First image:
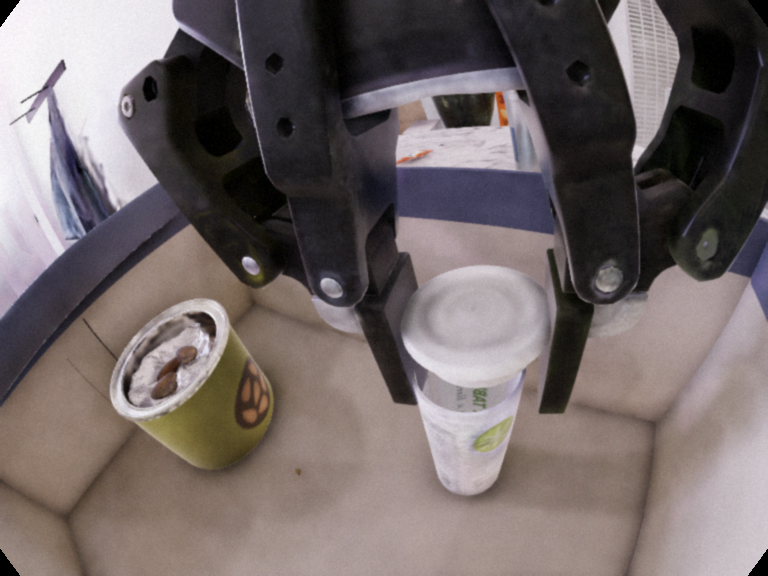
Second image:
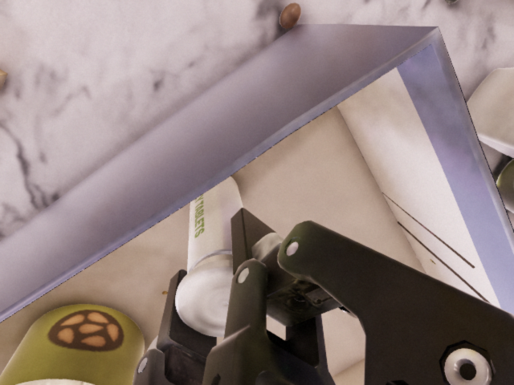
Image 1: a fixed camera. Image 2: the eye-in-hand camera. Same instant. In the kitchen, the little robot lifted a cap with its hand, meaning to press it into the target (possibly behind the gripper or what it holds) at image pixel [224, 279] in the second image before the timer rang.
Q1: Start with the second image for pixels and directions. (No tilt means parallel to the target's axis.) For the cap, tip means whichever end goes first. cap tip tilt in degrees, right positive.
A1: 4.0

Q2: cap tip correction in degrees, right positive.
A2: -4.0

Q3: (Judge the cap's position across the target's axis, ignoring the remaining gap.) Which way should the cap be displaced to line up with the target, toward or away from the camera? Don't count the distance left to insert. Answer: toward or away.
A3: away

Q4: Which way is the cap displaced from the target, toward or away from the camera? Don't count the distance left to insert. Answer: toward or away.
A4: toward

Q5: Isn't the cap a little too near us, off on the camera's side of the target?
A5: Yes
